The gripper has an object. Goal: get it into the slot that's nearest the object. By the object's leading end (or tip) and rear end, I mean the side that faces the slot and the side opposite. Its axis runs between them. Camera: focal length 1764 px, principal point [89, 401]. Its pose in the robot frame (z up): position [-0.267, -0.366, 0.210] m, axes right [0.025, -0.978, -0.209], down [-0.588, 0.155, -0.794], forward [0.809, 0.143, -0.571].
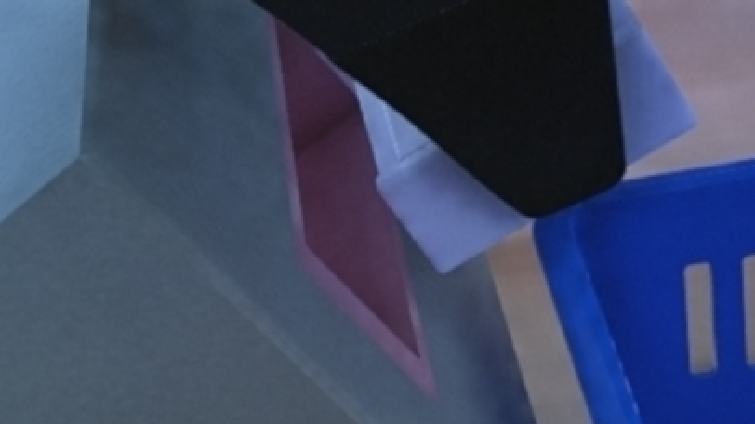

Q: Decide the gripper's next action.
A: Tilt the object's rear end 6° up in the image and 4° toward the camera, pivoting on its leading end. Move the object 1.9 mm down in the image and 14.6 mm toward the camera. Then slide it straight in.

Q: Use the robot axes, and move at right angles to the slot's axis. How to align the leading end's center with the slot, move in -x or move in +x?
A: -x

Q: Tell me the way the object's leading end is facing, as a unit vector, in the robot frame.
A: [-0.02, 0.91, -0.42]

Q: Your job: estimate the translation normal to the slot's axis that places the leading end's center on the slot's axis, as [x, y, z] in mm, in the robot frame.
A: [-14.0, 2.4, 3.9]
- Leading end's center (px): [375, 117]
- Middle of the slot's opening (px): [338, 164]
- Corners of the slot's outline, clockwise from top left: [271, 3], [363, 103], [421, 361], [306, 246]
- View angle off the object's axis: 82°
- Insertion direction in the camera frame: [-0.73, 0.54, 0.42]
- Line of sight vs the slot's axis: 76°
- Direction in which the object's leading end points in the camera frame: [-0.80, 0.48, 0.35]
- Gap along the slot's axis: 4.0 mm
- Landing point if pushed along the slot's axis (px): [351, 135]
